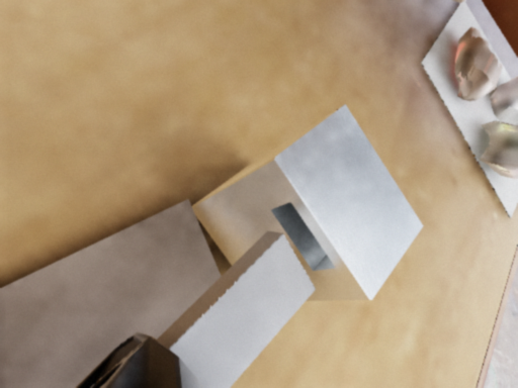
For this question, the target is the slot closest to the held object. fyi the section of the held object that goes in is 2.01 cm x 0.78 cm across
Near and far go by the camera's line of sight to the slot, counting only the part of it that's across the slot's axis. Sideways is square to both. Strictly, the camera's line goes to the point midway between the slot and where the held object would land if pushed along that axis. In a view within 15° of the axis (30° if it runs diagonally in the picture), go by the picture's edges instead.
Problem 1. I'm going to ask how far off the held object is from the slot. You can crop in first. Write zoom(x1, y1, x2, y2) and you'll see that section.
zoom(120, 138, 370, 388)
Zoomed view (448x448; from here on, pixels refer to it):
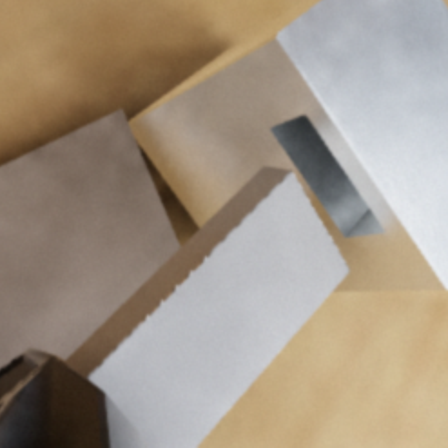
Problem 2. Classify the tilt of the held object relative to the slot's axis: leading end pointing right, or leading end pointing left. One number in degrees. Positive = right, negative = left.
0.1
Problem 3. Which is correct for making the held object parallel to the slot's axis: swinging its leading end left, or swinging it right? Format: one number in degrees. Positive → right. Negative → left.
-0.1
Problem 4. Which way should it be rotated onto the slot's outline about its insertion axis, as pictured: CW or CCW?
CCW
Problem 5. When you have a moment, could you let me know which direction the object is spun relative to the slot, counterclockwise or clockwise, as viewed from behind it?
Clockwise
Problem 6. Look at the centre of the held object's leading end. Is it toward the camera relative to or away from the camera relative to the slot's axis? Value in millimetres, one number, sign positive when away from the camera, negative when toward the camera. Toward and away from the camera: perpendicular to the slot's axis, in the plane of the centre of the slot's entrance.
4
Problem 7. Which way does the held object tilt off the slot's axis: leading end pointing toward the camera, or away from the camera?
toward
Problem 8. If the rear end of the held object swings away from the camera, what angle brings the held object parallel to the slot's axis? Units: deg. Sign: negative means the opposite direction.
-9.2
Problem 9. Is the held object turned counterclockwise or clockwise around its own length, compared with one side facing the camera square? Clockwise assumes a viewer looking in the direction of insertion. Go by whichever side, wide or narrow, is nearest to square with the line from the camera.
clockwise
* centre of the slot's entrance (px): [326, 179]
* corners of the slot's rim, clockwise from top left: [269, 128], [305, 114], [386, 232], [344, 237]
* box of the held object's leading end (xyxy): [263, 165, 353, 268]
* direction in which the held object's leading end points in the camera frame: [0.68, -0.59, 0.43]
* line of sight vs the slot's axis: 55.5°
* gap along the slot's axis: 5 mm
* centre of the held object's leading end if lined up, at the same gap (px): [308, 197]
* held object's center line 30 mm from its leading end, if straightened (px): [174, 357]
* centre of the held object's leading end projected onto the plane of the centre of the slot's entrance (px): [325, 198]
